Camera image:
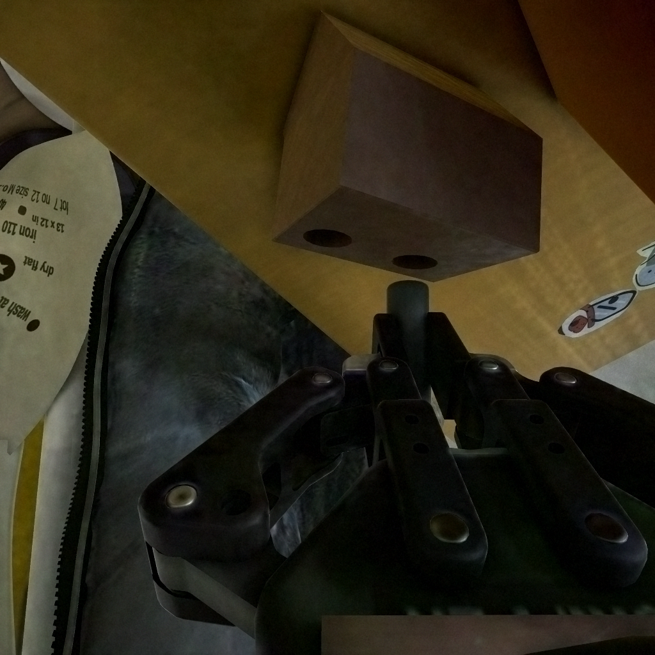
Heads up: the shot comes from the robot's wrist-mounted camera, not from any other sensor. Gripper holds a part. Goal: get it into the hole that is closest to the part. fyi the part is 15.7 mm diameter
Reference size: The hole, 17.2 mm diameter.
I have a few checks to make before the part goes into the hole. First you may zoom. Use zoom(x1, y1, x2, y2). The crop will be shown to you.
zoom(330, 220, 510, 400)
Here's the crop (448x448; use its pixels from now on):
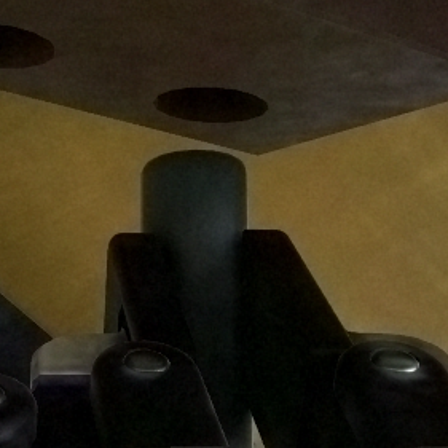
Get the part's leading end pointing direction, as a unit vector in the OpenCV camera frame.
[0.03, -0.98, 0.22]
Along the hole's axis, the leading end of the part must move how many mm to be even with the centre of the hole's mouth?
9.2 mm
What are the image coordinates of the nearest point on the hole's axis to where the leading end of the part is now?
(206, 164)
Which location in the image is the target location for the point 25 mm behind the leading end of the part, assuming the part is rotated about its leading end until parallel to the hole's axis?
(180, 325)
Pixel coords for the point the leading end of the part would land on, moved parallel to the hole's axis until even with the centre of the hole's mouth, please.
(197, 104)
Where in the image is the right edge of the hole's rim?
(268, 108)
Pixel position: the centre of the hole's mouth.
(210, 105)
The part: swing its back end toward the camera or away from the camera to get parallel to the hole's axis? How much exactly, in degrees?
Away, 3°
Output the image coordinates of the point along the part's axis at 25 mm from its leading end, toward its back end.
(195, 325)
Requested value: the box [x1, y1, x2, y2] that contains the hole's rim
[152, 87, 268, 122]
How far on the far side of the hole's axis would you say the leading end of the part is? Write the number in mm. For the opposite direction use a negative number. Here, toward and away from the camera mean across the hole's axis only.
-0.3
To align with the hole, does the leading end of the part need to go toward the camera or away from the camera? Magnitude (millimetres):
Away, 0.3 mm
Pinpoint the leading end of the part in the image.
(193, 162)
